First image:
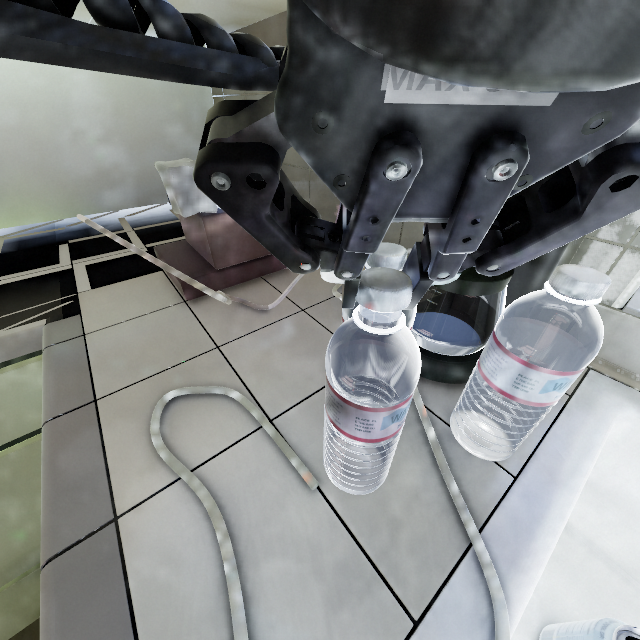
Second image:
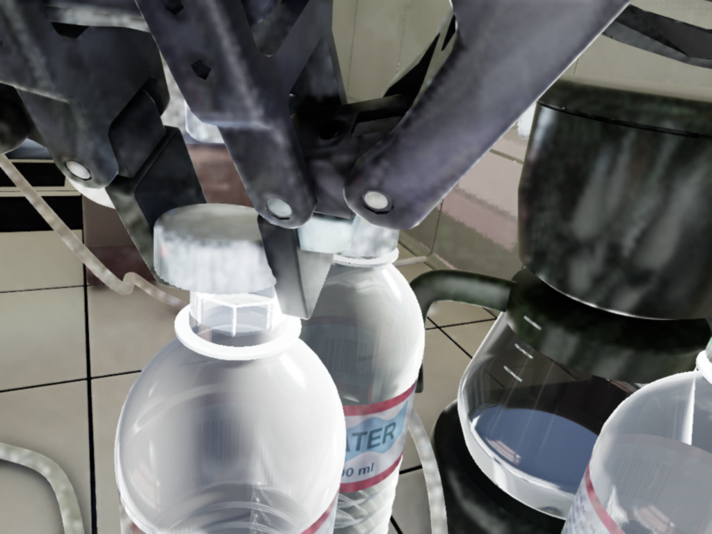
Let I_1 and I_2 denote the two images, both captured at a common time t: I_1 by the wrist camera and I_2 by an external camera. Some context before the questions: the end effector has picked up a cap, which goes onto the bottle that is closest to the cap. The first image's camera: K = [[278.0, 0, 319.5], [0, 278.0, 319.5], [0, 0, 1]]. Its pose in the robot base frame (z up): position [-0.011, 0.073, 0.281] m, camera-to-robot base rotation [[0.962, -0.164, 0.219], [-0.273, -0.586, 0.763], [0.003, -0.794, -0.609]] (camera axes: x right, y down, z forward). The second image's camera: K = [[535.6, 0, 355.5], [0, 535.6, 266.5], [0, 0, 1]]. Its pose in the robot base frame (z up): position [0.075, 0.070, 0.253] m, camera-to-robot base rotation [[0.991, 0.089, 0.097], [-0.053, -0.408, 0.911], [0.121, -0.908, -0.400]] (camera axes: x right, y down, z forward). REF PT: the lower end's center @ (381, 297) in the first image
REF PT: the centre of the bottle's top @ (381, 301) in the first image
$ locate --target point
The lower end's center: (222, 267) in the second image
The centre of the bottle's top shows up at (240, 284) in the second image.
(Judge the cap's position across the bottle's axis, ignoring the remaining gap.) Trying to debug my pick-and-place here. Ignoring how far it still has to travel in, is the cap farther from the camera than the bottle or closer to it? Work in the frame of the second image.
Closer
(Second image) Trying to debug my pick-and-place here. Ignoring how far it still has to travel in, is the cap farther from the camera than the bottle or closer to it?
Closer
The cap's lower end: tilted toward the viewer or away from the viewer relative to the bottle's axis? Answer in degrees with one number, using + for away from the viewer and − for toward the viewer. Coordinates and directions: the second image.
-1
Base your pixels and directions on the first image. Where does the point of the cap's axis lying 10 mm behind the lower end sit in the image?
(384, 280)
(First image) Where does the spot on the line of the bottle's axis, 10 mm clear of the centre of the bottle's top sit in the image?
(383, 286)
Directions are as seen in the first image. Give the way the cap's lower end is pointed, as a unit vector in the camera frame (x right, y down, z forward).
[0.00, 0.81, 0.59]
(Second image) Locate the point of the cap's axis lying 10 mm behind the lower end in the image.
(223, 226)
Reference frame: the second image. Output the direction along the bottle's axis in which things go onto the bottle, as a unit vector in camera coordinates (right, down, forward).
[-0.12, 0.91, 0.40]
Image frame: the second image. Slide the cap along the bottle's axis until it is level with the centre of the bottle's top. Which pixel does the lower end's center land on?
(221, 293)
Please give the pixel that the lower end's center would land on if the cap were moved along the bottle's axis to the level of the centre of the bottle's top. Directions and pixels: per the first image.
(380, 307)
